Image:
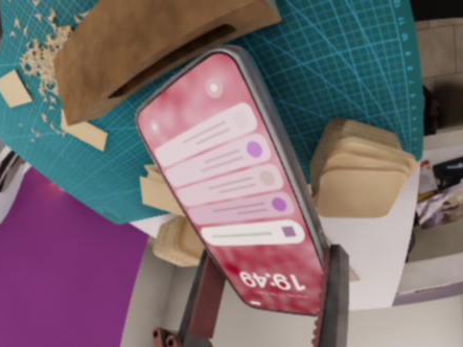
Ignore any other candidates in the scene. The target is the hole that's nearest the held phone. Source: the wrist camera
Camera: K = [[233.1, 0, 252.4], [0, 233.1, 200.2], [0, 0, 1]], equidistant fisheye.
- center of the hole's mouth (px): (160, 65)
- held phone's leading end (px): (173, 79)
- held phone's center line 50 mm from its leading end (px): (221, 175)
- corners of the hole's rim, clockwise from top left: (105, 98), (226, 22), (239, 29), (121, 96)
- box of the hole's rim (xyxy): [105, 22, 239, 98]
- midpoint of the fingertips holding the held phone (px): (270, 238)
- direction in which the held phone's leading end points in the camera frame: [-0.41, -0.84, -0.36]
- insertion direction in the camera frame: [-0.28, -0.90, -0.34]
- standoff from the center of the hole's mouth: 8.6 mm
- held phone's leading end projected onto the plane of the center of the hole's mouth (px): (168, 62)
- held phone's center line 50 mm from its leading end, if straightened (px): (207, 181)
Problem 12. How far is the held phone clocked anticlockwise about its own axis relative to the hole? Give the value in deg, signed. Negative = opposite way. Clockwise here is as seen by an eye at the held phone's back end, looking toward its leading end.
10
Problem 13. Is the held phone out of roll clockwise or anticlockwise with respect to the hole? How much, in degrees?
anticlockwise, 10 degrees
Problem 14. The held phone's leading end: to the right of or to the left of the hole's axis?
right
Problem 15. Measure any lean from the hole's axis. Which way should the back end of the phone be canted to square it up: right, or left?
It should be canted left.
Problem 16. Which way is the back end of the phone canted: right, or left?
It's canted right.
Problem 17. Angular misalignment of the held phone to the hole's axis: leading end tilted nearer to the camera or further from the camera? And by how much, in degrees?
0 degrees
